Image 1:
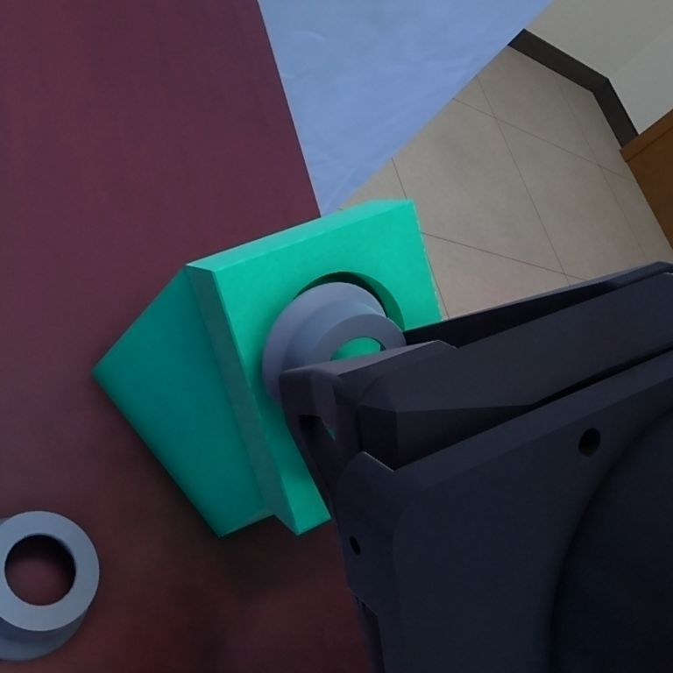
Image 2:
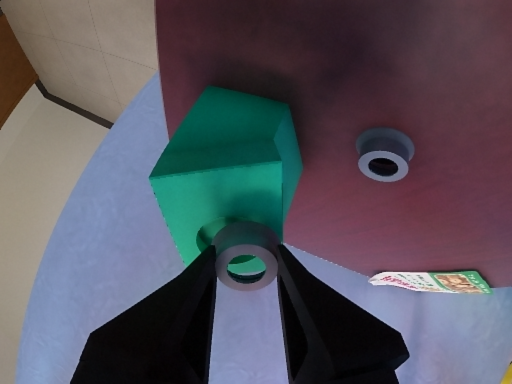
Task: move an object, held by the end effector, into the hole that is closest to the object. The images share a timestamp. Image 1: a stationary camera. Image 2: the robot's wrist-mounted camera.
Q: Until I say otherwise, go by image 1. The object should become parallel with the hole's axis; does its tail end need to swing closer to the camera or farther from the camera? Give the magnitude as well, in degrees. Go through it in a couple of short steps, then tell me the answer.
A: Leading end at (326, 352)
10 mm back along its center line: (346, 365)
If it were straight, that would be at (343, 358)
The difference has a component of 5.7 px farther from the camera
At about 3.51 px/mm, that's 5.7 / 3.51 = 1.6 mm
Its tail end leans asin(1.6 / 10) = 9° that way, so its leading end points closer to the camera
Answer: 9° closer

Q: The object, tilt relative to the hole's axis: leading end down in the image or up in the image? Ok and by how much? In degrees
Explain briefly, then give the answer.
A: Leading end at (326, 352)
10 mm back along its center line: (346, 365)
If it were straight, that would be at (343, 358)
The difference has a component of 6.0 px down in the image
At about 3.98 px/mm, that's 6.0 / 3.98 = 1.5 mm
Its tail end leans asin(1.5 / 10) = 9° that way, so its leading end points up in the image
Answer: 9° up

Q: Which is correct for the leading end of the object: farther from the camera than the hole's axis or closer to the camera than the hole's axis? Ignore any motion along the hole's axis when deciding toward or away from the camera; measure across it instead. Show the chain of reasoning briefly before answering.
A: Image 1: leading end at (326, 352), hole at (343, 342)
Image 2: leading end at (246, 251), hole at (231, 242)
Let g be the gap along the axis, d the offset away from image 1's camera, and s the offset downward in image 1
s ≈ 3.8 mm
In image 1 it looks -3.4 mm out along the axis: 0.46 g + 0.89 d - 0.02 s = -3.4
In image 2 it looks 4.8 mm out along the axis: 0.73 g - 0.34 d - 0.59 s = 4.8
Solving: g = 6.4 mm, d = -7.0 mm
Answer: Closer
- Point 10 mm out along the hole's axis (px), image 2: (231, 256)
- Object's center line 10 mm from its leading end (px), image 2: (246, 263)
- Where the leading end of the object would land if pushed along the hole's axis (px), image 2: (245, 242)
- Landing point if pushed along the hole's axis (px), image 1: (317, 348)

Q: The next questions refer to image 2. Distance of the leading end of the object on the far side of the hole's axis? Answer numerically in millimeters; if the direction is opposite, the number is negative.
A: 0.6
